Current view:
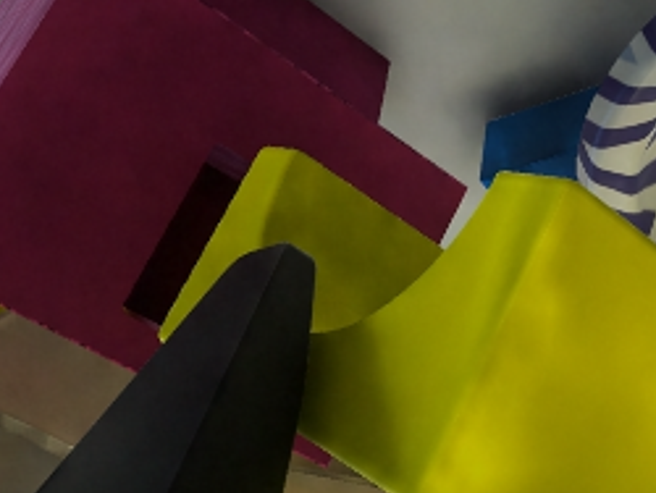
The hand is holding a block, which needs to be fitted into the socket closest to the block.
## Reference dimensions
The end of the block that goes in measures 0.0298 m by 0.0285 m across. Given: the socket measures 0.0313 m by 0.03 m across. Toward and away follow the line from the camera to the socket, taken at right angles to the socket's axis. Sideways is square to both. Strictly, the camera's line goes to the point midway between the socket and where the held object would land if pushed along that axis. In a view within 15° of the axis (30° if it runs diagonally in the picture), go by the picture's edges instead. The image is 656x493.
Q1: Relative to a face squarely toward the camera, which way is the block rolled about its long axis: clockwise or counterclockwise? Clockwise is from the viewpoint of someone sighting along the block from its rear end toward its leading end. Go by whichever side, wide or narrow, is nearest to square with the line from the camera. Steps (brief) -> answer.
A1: Across its leading end, its midline runs from [243, 385] to [344, 198]
Square to the camera, that would run from [256, 391] to [331, 191]
So it's rolled about 9° clockwise
So: clockwise
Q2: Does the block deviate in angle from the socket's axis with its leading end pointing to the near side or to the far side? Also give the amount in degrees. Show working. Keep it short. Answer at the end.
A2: If it were straight, the block would be seen about 28° from end-on
It's seen about 29° from end-on
Its rear end leans 29 - 28 = 1° to the far side, so its leading end points to the near side
So: near side, 1 degree
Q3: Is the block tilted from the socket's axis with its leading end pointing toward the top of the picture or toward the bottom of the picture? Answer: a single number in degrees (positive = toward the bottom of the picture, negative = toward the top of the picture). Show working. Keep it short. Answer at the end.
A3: Leading end at [294, 289]
50 mm back along its center line: [542, 384]
If it were straight, that would be at [538, 387]
The difference has a component of 4.7 px toward the top of the picture
At about 11.2 px/mm, that's 4.7 / 11.2 = 0.4 mm
Its rear end leans asin(0.4 / 50) = 0° that way
So: 0
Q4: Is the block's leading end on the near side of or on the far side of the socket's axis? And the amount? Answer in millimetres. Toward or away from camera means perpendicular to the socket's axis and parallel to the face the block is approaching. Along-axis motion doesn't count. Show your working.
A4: Leading end at [294, 289], socket at [248, 270]
Gap along the axis ≈ 26.9 mm
Pushed straight in, it lands at [220, 259]
Its miss has a component of 29.7 px to the near side
Scale that way ≈ 5.7 px/mm
Offset = 29.7 / 5.7 = 5.2 mm
So: near side, 5.2 mm
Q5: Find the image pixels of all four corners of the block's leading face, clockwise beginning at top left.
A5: [261, 142], [419, 249], [326, 430], [151, 336]
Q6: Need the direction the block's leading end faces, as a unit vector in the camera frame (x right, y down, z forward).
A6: [-0.47, -0.03, 0.88]
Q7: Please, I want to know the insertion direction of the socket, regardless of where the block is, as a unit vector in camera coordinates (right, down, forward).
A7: [-0.46, -0.03, 0.89]
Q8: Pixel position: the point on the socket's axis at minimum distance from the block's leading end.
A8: [326, 301]
